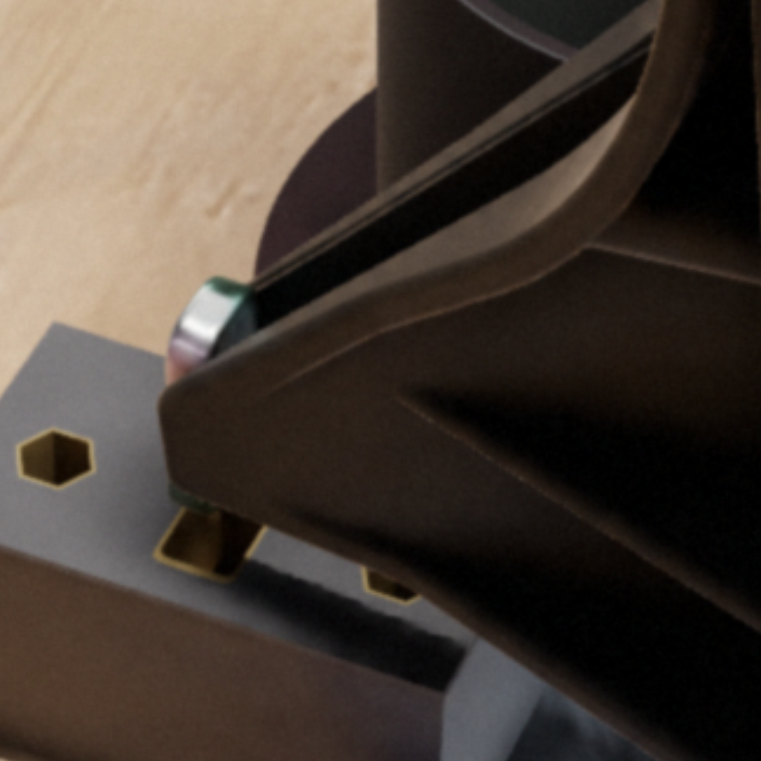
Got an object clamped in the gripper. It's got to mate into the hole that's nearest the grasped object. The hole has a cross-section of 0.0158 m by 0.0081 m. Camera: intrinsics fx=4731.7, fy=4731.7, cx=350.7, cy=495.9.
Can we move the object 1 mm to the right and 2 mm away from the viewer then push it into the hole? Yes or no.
No. That move goes the wrong way. Roll the object 2° anticlockwise, as seen from its top. Shift the object 1 mm to the right and 2 mm toward the viewer. Then push it straight in.
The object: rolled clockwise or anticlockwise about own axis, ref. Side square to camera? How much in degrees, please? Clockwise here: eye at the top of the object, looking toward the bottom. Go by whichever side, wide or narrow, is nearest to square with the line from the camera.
27° clockwise
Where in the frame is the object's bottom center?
(213, 486)
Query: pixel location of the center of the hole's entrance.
(226, 514)
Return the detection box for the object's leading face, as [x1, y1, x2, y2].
[169, 446, 257, 527]
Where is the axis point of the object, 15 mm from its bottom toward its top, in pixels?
(212, 380)
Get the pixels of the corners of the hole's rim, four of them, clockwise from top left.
(222, 452), (295, 476), (230, 578), (157, 554)
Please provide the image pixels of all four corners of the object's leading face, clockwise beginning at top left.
(216, 446), (257, 460), (210, 527), (169, 512)
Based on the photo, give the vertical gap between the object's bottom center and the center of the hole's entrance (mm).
2
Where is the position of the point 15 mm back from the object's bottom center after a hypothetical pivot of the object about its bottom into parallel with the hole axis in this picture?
(213, 380)
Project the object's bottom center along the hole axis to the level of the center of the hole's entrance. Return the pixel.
(213, 497)
